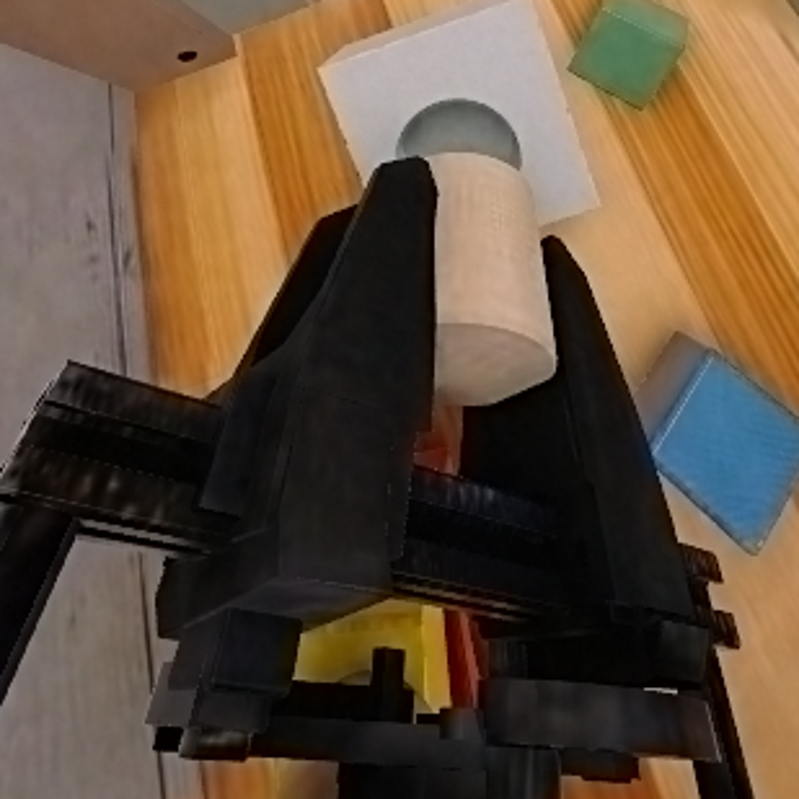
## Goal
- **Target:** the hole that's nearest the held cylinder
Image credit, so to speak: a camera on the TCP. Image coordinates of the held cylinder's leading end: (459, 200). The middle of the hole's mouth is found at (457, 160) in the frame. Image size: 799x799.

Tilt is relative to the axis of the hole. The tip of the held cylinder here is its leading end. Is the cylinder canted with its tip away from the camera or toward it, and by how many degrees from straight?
Tip toward the camera, 28°
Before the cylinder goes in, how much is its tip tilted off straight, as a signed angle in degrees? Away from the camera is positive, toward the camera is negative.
-28°
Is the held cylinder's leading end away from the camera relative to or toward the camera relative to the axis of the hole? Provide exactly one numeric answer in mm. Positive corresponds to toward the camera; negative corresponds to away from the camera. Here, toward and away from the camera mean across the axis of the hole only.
0
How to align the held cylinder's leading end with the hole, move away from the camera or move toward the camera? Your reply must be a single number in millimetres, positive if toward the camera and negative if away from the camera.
0
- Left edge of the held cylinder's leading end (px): (385, 200)
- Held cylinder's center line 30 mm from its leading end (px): (459, 368)
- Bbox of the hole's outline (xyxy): [395, 99, 521, 219]
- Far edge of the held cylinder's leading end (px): (462, 243)
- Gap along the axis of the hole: 20 mm
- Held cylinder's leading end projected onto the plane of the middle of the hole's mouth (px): (457, 161)
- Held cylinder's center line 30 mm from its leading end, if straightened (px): (463, 298)
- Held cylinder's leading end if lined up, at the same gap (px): (459, 199)
